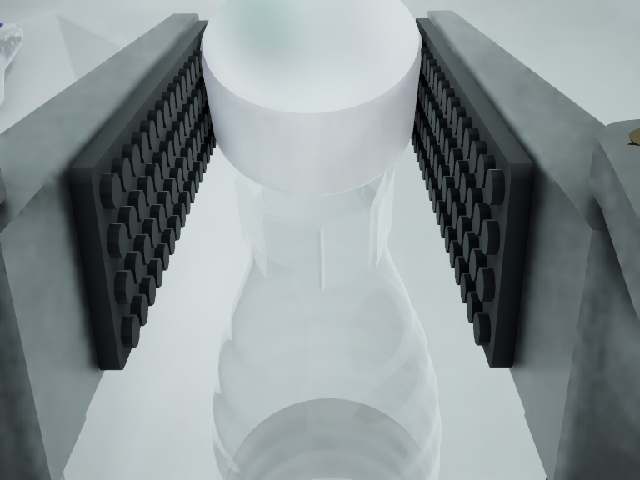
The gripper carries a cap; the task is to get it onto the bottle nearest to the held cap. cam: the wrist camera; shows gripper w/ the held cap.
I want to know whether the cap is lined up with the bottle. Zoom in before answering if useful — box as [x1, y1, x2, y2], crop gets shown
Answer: [150, 0, 520, 370]
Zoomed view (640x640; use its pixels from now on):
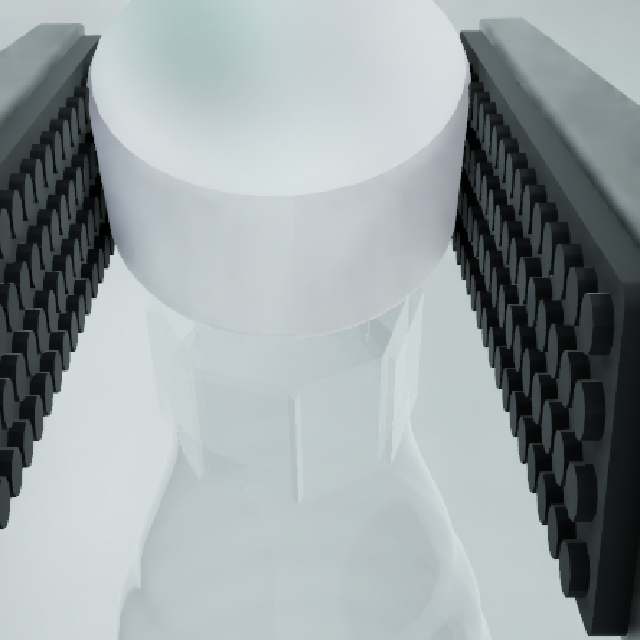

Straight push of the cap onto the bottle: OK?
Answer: No. Tilt the cap's tail end 7 degrees further from the camera, pivoting on its bottom. Move the cap 2.7 mm nearer to the camera. Then push it straight on.

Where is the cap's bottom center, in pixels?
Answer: (283,216)

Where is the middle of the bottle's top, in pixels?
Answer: (283,300)

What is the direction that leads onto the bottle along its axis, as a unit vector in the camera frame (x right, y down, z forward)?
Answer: [0.02, 0.68, 0.73]

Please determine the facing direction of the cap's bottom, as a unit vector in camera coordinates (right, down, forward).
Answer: [0.01, 0.59, 0.81]

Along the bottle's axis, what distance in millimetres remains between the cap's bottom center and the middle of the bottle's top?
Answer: 8.6 mm

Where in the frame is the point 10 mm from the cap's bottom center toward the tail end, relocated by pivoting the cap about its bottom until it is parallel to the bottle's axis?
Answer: (280,129)

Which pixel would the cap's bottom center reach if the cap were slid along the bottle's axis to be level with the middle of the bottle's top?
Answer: (285,282)
